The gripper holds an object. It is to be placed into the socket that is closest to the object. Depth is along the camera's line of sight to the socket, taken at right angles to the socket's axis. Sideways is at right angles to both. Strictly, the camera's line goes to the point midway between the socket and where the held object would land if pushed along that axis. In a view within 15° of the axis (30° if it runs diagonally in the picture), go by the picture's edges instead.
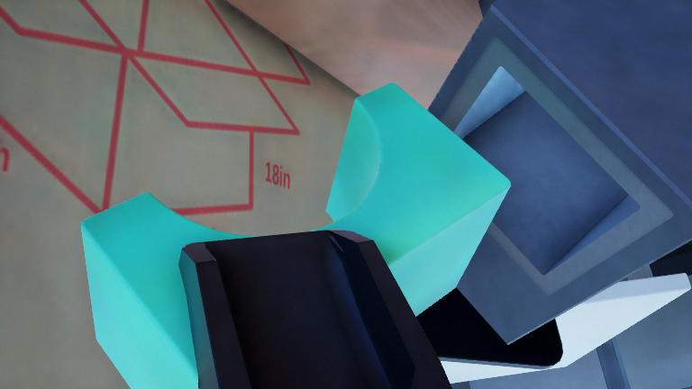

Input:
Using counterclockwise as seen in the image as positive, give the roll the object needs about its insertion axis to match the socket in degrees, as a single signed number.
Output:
-13
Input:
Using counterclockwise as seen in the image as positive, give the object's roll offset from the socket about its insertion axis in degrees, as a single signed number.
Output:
13
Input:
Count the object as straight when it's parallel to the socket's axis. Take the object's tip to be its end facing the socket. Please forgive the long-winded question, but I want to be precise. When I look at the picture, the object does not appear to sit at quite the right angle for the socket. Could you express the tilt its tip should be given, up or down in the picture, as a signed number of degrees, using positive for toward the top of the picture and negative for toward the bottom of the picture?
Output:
+5°
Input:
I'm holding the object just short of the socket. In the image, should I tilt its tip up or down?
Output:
Up
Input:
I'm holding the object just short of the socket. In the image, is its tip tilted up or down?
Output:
Down
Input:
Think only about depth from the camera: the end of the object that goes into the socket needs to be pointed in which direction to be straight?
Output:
Toward the camera
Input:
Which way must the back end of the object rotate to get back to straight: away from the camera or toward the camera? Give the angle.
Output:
Away from the camera, 8°
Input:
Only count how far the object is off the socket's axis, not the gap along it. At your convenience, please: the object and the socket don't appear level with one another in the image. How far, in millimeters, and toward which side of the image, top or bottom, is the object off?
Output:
Toward the top, 10.5 mm
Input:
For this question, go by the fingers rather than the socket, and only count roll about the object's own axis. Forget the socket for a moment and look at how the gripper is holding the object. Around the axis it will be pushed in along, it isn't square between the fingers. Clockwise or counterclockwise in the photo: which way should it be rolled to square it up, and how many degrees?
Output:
clockwise, 8 degrees
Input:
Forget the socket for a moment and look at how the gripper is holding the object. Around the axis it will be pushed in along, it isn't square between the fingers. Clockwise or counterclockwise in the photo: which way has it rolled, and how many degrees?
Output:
counterclockwise, 8 degrees
